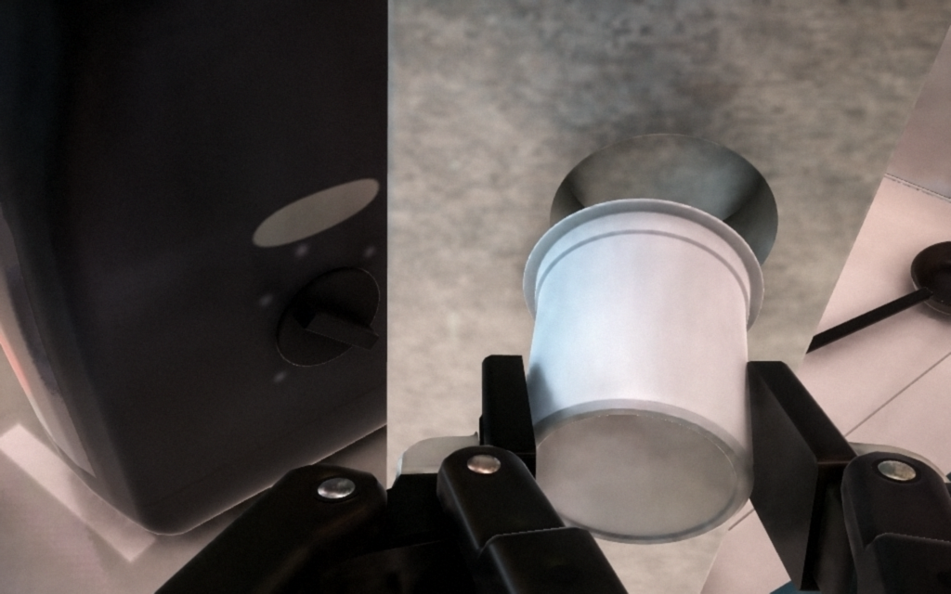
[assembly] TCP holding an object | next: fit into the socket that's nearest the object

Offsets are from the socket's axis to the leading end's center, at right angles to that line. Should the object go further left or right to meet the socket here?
right
